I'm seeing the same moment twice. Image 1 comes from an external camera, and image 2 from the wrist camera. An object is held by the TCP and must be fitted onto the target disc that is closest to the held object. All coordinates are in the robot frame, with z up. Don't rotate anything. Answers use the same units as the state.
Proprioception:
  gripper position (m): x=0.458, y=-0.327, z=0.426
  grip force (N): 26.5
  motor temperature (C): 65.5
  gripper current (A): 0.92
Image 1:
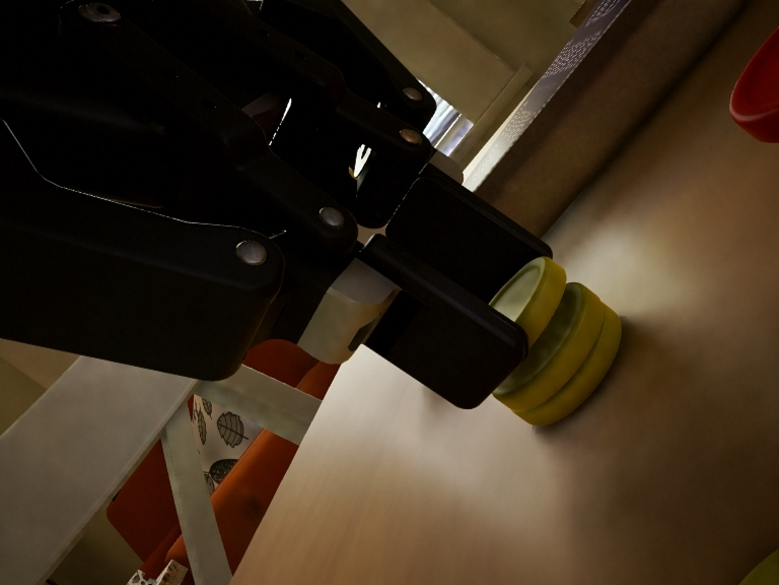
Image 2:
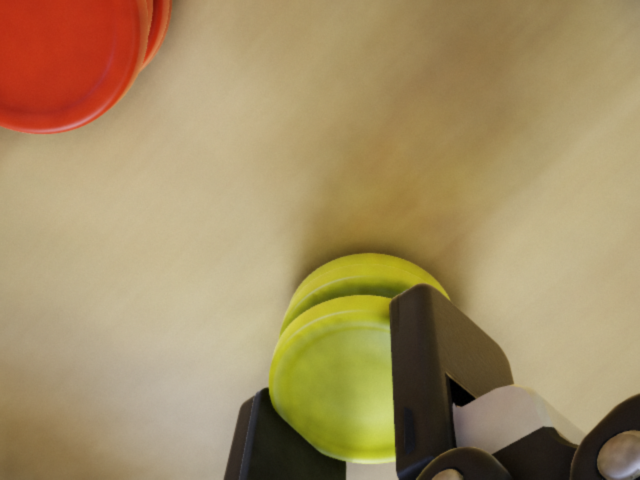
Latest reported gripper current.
0.92 A
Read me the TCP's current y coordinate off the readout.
-0.327
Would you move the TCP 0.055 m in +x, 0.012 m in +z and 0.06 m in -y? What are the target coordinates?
x=0.513, y=-0.387, z=0.438
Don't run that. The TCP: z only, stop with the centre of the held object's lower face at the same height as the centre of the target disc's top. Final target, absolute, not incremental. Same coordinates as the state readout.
x=0.458, y=-0.327, z=0.422
